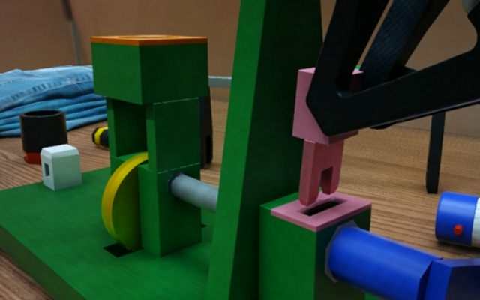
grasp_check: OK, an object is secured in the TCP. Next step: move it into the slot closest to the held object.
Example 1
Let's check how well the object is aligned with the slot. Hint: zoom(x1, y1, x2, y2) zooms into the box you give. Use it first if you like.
zoom(240, 90, 390, 240)
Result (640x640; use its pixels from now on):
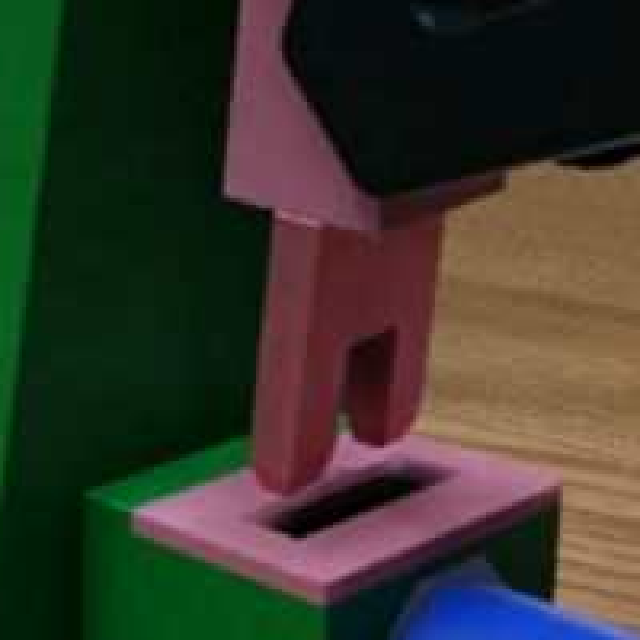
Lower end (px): (334, 462)
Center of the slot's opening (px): (353, 494)
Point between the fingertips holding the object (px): (426, 107)
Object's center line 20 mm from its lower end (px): (361, 231)
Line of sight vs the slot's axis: 69°
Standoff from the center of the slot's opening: 0.0032 m
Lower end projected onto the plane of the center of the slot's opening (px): (332, 499)
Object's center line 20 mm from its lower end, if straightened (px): (344, 226)
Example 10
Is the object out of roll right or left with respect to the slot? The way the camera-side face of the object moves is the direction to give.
Right
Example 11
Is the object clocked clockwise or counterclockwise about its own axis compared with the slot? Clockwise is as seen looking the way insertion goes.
Counterclockwise
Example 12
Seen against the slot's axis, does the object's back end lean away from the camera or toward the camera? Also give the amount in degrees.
Toward, 3°
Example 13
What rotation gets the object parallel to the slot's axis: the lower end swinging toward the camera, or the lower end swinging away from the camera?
Toward
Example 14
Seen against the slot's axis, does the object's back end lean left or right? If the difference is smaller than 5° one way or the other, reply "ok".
ok
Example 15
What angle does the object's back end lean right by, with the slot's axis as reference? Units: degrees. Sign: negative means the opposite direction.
4
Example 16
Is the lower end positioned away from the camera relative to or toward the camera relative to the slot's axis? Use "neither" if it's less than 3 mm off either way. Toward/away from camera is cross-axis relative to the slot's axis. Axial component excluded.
neither
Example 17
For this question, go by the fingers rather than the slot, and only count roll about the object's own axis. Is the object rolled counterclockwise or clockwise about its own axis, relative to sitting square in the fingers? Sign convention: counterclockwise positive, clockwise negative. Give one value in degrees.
9
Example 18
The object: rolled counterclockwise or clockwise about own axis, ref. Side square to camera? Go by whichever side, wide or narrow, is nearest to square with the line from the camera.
Clockwise
